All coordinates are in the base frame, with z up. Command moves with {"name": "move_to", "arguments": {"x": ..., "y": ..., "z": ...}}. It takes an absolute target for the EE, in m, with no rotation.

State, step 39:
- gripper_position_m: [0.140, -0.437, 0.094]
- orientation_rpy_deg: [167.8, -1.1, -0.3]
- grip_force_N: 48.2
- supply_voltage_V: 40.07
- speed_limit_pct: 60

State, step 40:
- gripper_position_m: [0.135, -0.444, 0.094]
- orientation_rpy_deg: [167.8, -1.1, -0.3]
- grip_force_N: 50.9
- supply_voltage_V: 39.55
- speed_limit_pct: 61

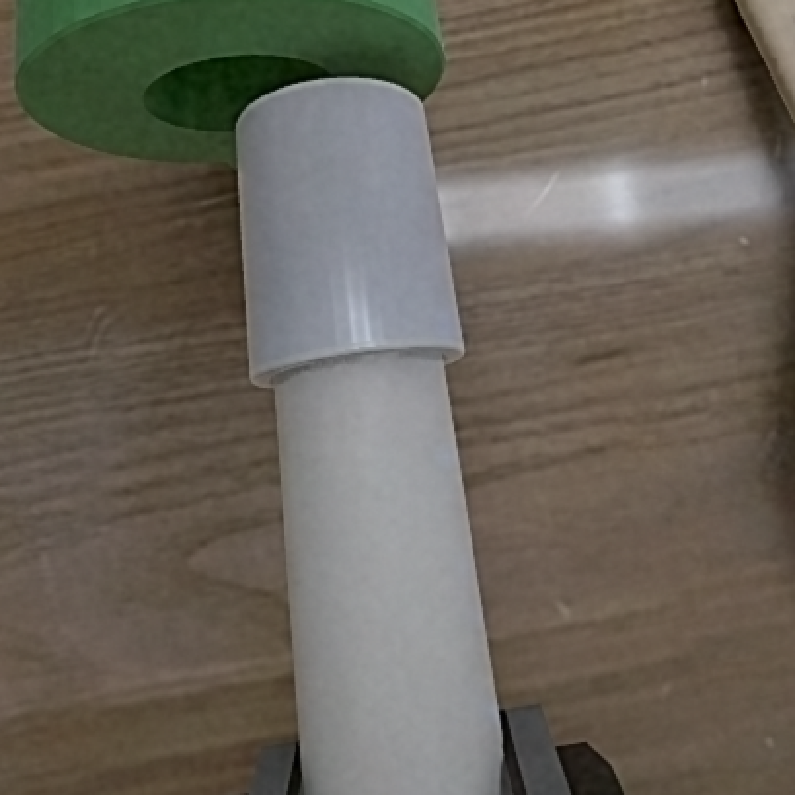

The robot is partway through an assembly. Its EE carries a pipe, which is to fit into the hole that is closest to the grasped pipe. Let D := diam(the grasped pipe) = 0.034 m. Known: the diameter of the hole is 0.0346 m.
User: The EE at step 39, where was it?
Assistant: [0.140, -0.437, 0.094]

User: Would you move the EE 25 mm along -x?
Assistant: {"name": "move_to", "arguments": {"x": 0.110, "y": -0.444, "z": 0.094}}
